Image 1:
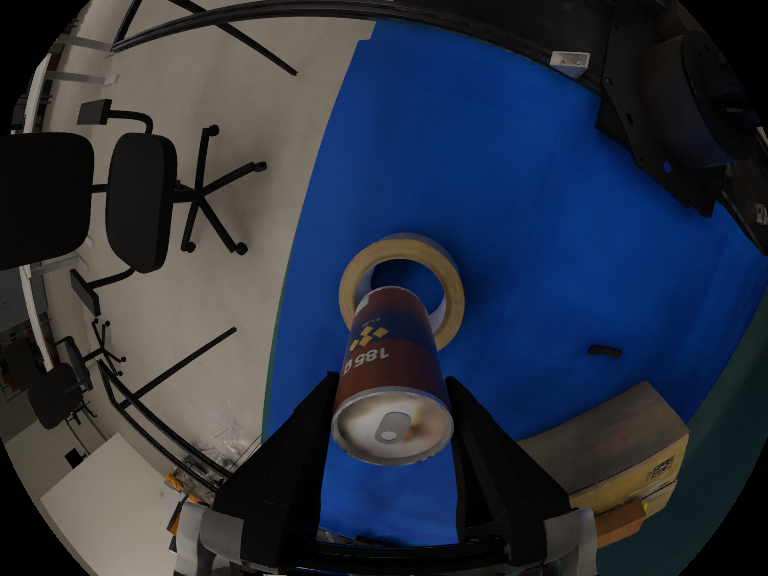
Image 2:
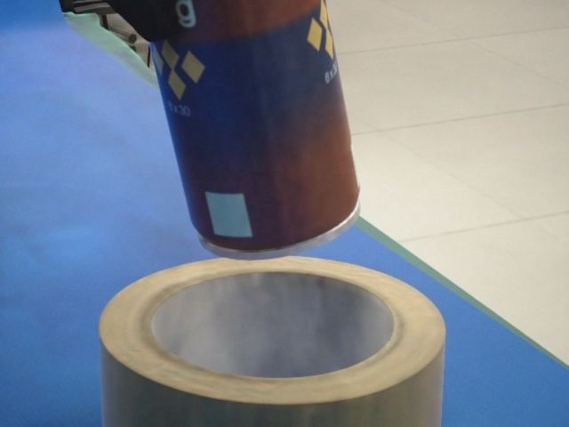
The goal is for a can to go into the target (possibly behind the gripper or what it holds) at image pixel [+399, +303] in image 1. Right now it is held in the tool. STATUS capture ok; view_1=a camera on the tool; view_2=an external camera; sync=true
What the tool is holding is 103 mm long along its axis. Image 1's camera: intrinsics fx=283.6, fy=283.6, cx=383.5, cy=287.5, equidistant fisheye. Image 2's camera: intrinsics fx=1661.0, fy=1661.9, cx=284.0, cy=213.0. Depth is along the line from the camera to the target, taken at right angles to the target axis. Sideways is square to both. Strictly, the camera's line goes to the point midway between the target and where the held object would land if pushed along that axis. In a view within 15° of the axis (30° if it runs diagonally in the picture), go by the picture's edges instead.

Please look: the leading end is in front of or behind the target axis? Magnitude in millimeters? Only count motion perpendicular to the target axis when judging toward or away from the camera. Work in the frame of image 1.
in front, 0.5 mm
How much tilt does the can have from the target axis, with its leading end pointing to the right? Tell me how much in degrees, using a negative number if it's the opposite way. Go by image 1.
-12
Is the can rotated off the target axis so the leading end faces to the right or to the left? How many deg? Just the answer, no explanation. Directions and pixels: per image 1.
left, 12 degrees
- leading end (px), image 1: (391, 318)
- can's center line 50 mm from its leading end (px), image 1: (391, 360)
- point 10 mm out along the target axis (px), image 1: (397, 307)
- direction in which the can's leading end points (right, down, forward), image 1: [0.01, -0.38, 0.93]
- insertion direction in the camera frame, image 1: [0.21, -0.28, 0.94]
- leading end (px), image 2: (279, 220)
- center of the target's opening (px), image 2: (275, 321)
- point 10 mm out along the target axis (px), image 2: (275, 292)
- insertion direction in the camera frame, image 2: [-0.02, 0.93, 0.37]
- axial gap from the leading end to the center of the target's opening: 33.9 mm
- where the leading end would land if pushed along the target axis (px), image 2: (277, 321)
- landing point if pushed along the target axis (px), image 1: (398, 302)
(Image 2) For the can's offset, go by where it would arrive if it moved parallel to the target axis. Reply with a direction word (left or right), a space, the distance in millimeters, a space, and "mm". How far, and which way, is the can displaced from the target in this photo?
right 0.7 mm
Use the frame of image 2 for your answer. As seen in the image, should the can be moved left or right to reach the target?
Left
